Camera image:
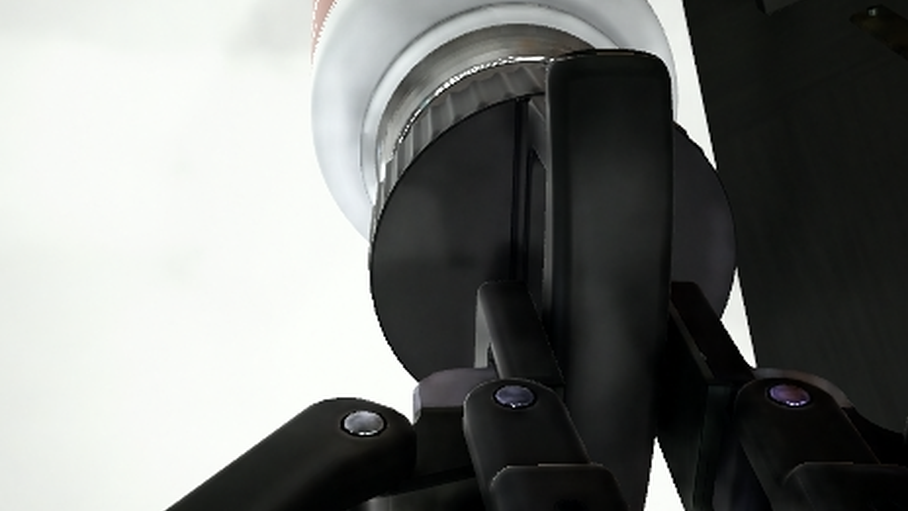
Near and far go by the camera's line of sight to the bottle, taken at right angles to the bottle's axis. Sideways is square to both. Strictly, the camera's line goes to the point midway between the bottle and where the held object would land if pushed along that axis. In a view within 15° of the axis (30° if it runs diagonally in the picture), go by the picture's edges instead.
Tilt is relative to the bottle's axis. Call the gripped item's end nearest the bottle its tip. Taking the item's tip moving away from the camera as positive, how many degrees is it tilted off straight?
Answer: 6.7°
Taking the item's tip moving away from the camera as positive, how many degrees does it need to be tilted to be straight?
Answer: -6.7°
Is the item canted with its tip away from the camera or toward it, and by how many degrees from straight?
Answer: Tip away from the camera, 6.7°
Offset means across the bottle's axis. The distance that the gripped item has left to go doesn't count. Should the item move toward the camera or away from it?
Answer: toward
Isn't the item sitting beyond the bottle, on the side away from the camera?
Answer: Yes
